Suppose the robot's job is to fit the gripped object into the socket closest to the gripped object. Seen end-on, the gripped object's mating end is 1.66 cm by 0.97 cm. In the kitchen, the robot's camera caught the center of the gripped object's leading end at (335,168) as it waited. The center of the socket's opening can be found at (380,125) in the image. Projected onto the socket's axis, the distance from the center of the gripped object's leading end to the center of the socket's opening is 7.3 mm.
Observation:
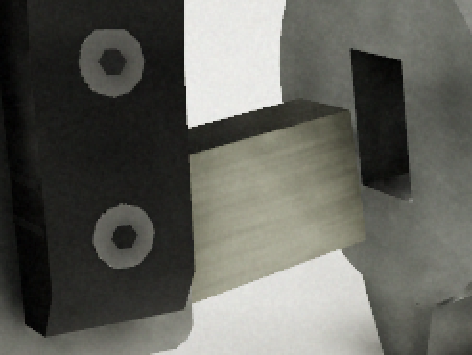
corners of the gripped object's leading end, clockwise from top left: (302,97), (351,108), (367,239), (320,223)
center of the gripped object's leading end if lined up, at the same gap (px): (332,136)
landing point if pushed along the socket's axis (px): (382,157)
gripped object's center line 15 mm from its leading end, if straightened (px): (228,194)
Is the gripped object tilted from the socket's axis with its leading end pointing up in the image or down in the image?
up
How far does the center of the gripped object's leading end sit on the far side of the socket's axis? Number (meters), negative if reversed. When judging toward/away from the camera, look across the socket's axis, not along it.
0.0013
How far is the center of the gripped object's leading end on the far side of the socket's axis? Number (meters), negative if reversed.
0.0013
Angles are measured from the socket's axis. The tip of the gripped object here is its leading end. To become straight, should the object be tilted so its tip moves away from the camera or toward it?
It should be tilted so its tip moves toward the camera.
